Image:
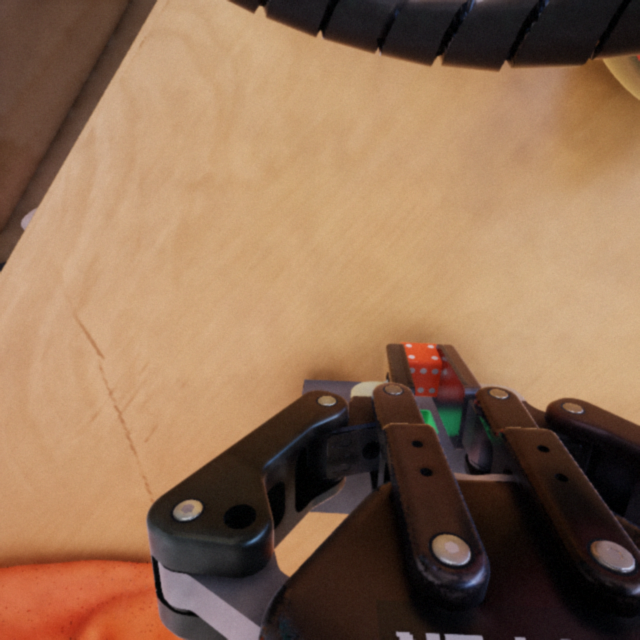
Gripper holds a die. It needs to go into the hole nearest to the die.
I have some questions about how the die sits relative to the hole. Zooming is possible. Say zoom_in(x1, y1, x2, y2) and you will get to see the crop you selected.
zoom_in(330, 310, 470, 450)
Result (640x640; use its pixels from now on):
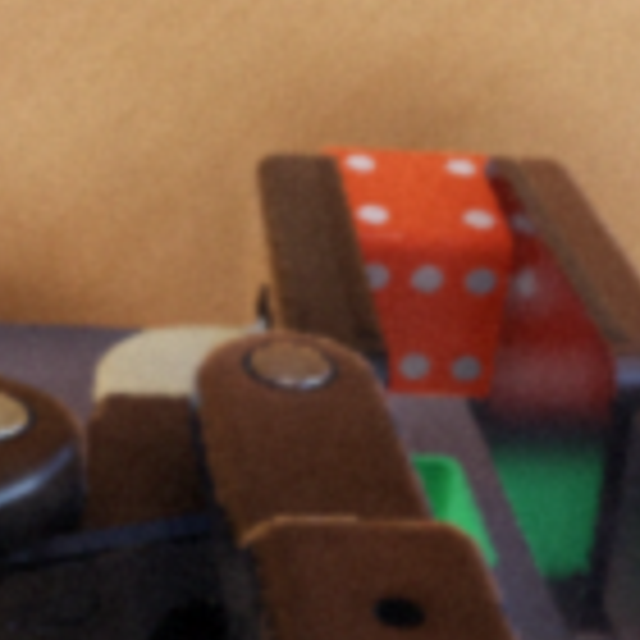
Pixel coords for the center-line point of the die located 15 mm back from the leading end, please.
(417, 193)
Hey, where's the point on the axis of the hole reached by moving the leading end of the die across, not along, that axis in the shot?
(388, 372)
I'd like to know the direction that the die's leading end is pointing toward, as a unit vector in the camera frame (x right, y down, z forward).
[-0.02, 0.90, 0.44]
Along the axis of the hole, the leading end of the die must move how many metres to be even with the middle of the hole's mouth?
0.0126 m
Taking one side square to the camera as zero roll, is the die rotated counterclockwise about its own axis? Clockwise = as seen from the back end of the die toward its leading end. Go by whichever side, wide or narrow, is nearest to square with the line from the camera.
yes
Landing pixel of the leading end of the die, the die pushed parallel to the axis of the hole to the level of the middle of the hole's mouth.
(381, 479)
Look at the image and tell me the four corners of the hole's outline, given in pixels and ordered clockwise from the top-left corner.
(268, 452), (450, 461), (489, 564), (289, 555)
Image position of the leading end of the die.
(396, 348)
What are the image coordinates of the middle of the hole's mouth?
(373, 506)
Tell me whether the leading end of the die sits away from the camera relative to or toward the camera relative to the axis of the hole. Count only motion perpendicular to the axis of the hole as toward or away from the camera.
away
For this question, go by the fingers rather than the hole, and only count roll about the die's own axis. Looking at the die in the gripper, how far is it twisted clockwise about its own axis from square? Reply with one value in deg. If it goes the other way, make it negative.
1
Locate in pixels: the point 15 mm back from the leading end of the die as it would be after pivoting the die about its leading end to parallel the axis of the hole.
(414, 183)
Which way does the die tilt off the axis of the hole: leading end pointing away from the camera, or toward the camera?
away
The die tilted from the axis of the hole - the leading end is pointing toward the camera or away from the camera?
away
